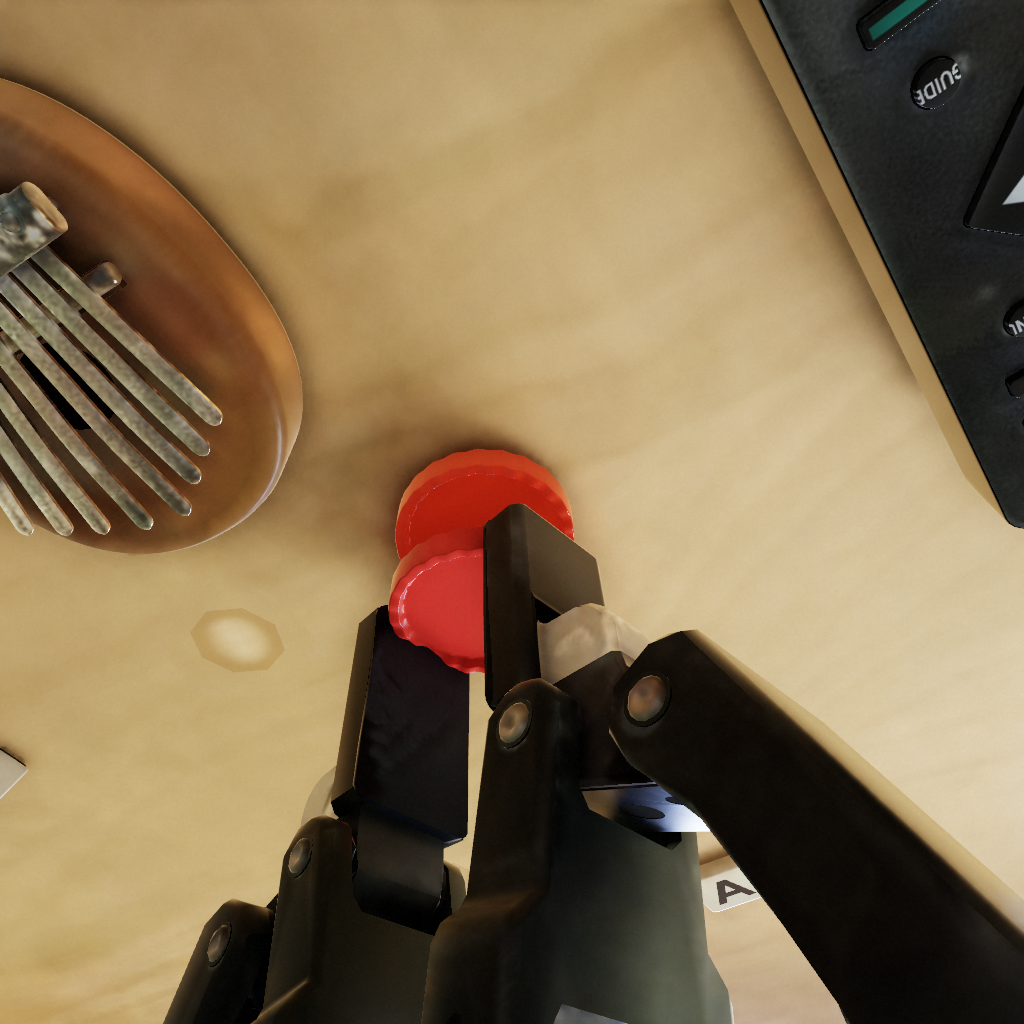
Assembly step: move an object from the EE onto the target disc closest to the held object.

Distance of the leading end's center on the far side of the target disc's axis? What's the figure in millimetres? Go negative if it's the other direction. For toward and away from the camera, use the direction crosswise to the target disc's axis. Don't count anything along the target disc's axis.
8
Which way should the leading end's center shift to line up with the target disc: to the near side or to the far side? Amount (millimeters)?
near side, 8 mm
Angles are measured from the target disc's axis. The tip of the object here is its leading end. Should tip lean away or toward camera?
away
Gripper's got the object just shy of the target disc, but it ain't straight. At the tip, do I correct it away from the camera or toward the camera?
Away
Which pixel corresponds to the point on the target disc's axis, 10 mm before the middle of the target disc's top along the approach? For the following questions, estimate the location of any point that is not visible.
[484, 578]
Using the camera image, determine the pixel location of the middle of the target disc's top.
[484, 542]
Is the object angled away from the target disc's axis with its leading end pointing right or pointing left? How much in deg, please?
0°
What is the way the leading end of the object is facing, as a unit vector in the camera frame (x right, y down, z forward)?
[-0.01, -0.65, 0.76]
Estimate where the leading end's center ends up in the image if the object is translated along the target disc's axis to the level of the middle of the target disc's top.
[481, 576]
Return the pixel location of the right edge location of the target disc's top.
[574, 543]
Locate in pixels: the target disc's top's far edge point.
[483, 609]
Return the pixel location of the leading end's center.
[481, 591]
